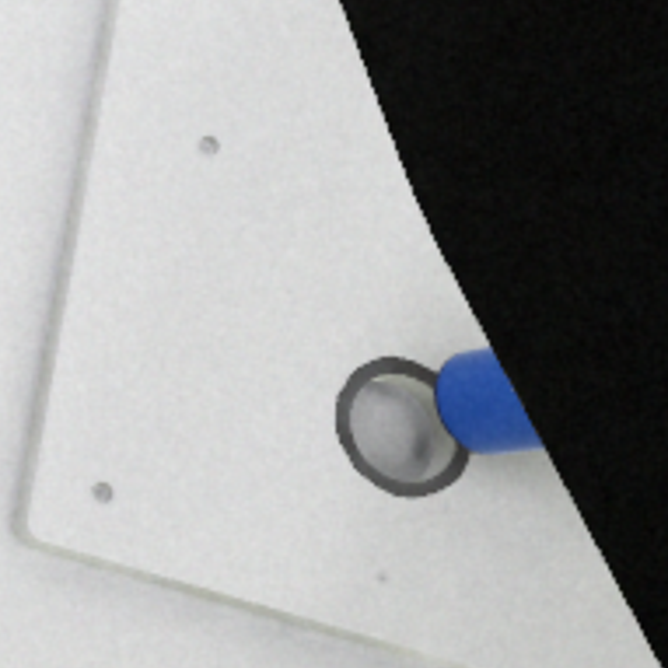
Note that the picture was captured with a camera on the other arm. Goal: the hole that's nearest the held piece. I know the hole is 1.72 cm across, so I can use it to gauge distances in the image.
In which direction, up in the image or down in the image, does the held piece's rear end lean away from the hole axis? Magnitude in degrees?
down, 5 degrees

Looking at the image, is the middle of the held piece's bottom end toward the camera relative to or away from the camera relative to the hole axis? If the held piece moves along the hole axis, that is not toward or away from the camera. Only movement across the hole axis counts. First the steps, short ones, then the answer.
Leading end at (478, 403), hole at (404, 427)
Gap along the axis ≈ 9.1 mm
Pushed straight in, it lands at (450, 410)
Its miss has a component of 49.5 px away from the camera
Scale that way ≈ 5.96 px/mm
Offset = 49.5 / 5.96 = 8.3 mm
=> away
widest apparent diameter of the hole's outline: 117 px
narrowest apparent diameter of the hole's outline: 99 px
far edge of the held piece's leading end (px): (519, 390)
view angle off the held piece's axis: 39 degrees
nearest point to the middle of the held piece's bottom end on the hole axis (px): (430, 420)
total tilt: 12 degrees
